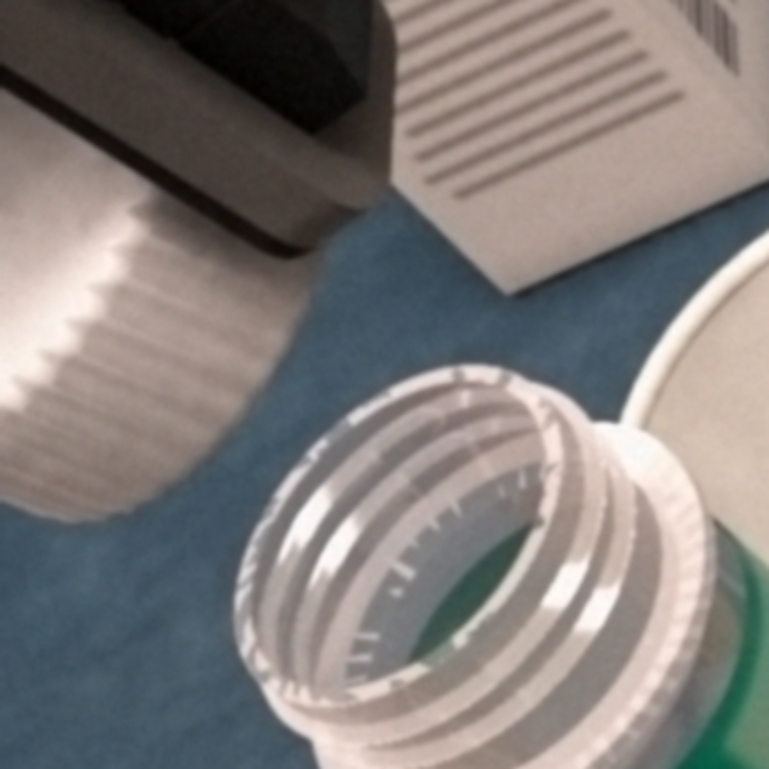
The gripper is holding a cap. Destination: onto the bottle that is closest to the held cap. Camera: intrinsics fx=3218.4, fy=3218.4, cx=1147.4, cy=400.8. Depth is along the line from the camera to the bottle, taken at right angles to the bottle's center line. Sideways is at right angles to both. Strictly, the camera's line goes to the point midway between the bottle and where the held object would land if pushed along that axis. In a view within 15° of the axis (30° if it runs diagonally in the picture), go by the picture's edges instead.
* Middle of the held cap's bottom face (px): [164, 272]
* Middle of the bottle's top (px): [395, 530]
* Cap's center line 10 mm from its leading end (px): [41, 214]
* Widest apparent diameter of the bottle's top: 404 px
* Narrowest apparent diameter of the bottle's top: 249 px
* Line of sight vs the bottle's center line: 52°
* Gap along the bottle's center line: 32 mm
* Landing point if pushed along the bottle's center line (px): [438, 510]
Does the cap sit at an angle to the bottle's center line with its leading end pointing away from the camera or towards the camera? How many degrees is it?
Towards, 1°
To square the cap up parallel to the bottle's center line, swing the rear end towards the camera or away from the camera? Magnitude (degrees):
Towards, 1°
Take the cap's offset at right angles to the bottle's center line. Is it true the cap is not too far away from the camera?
Yes
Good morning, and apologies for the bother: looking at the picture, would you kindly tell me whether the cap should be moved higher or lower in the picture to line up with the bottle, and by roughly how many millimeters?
Lower, by 3 mm
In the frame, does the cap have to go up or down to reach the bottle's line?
It has to go down in the frame.
